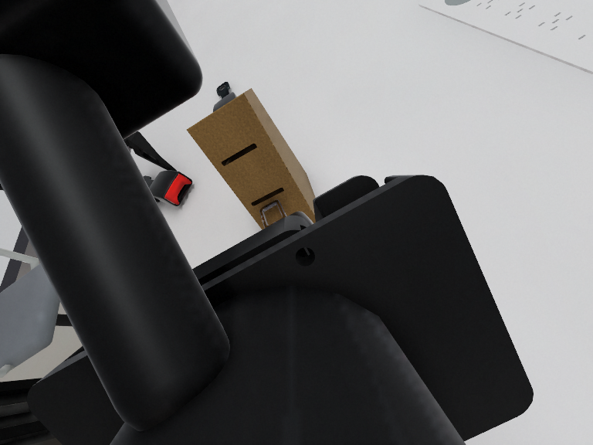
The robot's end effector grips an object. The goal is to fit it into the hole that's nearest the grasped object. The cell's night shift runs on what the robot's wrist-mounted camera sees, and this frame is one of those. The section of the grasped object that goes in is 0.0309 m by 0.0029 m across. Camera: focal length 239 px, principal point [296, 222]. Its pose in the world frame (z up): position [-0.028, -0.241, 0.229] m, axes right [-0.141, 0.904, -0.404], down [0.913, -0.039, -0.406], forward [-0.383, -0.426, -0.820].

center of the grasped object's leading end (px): [268, 204]
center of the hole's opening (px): [267, 196]
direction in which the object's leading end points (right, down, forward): [-0.29, -0.56, 0.78]
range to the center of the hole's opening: 21.0 cm
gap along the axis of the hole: 2 mm
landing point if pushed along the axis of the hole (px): [268, 203]
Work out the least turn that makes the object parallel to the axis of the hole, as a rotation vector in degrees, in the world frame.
[9, -6, -11]
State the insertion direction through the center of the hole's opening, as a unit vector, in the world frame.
[-0.82, -0.36, -0.45]
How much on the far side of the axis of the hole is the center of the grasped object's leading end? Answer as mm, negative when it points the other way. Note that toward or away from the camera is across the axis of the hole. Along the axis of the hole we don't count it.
6
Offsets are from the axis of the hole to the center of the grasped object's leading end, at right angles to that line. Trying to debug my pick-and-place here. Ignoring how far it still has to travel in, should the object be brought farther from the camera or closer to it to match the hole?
Closer
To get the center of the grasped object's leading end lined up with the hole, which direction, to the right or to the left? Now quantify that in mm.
left, 2 mm
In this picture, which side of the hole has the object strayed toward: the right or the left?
It has strayed toward the right.
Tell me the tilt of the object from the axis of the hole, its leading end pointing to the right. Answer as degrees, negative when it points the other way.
-15
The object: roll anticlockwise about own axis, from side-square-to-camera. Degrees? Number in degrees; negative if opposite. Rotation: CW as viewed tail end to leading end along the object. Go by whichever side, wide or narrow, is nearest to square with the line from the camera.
11
